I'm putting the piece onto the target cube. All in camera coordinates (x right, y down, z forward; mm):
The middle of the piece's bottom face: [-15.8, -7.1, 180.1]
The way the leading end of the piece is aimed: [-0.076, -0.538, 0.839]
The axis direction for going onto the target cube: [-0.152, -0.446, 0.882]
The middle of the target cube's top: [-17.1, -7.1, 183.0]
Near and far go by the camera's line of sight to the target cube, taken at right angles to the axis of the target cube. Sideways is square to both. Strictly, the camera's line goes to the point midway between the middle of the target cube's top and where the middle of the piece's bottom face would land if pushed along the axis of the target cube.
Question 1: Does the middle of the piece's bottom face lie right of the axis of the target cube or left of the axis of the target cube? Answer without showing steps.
right
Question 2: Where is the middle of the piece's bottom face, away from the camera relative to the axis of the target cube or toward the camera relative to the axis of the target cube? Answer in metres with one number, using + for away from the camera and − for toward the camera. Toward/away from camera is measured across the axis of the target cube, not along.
-0.0013
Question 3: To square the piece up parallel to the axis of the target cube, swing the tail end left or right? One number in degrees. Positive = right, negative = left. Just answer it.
5
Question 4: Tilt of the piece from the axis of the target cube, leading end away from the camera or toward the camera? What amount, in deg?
toward, 5 deg
